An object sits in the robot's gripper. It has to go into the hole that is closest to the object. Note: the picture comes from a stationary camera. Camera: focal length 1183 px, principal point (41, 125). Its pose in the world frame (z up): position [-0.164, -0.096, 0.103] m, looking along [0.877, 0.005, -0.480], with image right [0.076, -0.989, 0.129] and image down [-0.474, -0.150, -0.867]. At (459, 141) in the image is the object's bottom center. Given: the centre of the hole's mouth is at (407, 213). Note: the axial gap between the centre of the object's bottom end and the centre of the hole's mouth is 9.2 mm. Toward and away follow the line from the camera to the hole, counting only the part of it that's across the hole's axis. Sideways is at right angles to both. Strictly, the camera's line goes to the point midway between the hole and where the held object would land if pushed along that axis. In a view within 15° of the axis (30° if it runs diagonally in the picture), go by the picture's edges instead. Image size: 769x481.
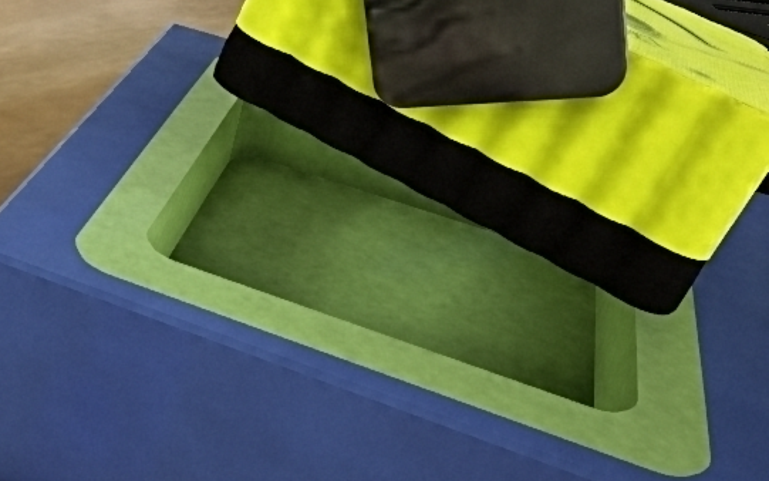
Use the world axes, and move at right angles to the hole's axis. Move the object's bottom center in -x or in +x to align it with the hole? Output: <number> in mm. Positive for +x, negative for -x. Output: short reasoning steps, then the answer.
Move right ≈ -3.0 mm, along [-0.35, -0.94, 0.00]
Move away from the camera ≈ -4.0 mm, along [0.94, -0.35, 0.00]
x: -3.0 × -0.35 + -4.0 × 0.94 = -2.7 mm
Answer: -2.7
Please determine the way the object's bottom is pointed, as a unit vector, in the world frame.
[-0.09, 0.21, -0.97]
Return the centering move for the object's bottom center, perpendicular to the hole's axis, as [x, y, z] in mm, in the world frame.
[-2.7, 4.2, 0.0]
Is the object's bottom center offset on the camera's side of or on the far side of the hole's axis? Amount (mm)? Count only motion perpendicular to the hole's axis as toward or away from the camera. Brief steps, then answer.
Bottom at (459, 141), hole at (407, 213)
Gap along the axis ≈ 9.2 mm
Pushed straight in, it lands at (437, 206)
Its miss has a component of 15.9 px away from the camera
Scale that way ≈ 3.95 px/mm
Offset = 15.9 / 3.95 = 4.0 mm
Answer: far side, 4.0 mm
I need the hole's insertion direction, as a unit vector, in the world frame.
[0.00, 0.00, -1.00]
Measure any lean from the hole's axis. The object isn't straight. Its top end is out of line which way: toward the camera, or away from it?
away
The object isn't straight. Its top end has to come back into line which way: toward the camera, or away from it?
toward
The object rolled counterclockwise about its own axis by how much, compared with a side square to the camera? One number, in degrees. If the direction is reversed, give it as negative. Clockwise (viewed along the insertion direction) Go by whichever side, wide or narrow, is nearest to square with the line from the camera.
-2
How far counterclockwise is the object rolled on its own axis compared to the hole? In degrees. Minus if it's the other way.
-7
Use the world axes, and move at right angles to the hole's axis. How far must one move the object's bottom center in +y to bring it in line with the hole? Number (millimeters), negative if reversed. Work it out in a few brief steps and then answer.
Move right ≈ -3.0 mm, along [-0.35, -0.94, 0.00]
Move away from the camera ≈ -4.0 mm, along [0.94, -0.35, 0.00]
y: -3.0 × -0.94 + -4.0 × -0.35 = 4.2 mm
Answer: +4.2
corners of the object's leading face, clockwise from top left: (199, 80), (323, 18), (674, 191), (672, 331)
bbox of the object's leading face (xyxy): [199, 18, 674, 331]
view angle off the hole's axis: 61°
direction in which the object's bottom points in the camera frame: [-0.34, 0.86, 0.39]
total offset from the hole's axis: 5.0 mm
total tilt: 13°
